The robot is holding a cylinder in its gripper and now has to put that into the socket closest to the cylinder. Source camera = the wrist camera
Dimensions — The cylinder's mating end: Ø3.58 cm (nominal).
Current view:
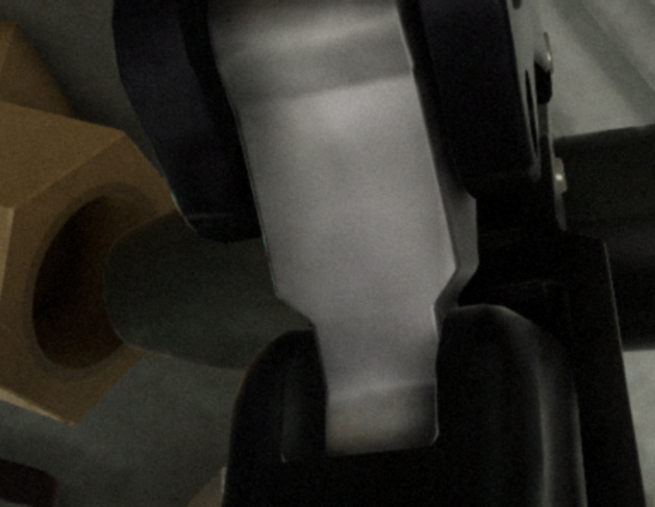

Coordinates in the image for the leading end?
(136, 290)

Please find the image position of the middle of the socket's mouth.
(100, 282)

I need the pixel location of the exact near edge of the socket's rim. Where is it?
(40, 264)

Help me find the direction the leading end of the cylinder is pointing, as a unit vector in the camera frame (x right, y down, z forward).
[-0.96, 0.10, 0.27]

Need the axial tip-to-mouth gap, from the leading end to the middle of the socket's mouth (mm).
5.6

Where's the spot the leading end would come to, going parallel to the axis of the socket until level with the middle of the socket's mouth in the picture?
(113, 283)

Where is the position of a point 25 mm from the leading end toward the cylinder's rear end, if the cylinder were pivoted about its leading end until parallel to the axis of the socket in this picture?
(241, 322)

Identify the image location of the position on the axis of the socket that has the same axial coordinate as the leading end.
(123, 289)

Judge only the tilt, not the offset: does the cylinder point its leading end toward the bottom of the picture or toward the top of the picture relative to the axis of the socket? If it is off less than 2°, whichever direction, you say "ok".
Down

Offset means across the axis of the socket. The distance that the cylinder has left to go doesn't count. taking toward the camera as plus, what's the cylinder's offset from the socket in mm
-4.4 mm
